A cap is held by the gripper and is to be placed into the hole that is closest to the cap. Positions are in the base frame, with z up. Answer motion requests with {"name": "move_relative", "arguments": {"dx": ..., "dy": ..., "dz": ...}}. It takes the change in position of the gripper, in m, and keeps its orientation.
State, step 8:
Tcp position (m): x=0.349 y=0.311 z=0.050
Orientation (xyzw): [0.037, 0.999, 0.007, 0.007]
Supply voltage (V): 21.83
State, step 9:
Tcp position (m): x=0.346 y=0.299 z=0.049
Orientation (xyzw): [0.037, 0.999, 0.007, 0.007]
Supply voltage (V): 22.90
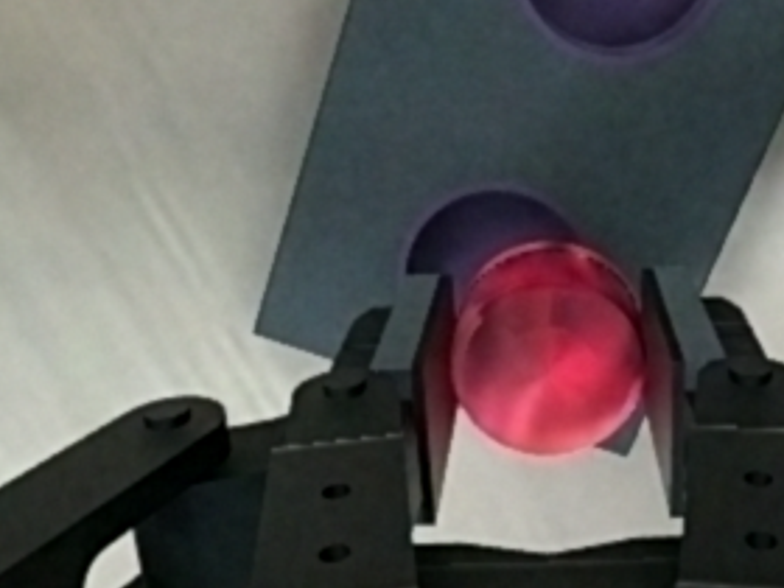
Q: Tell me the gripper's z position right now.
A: 0.049
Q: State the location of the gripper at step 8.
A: x=0.349 y=0.311 z=0.050
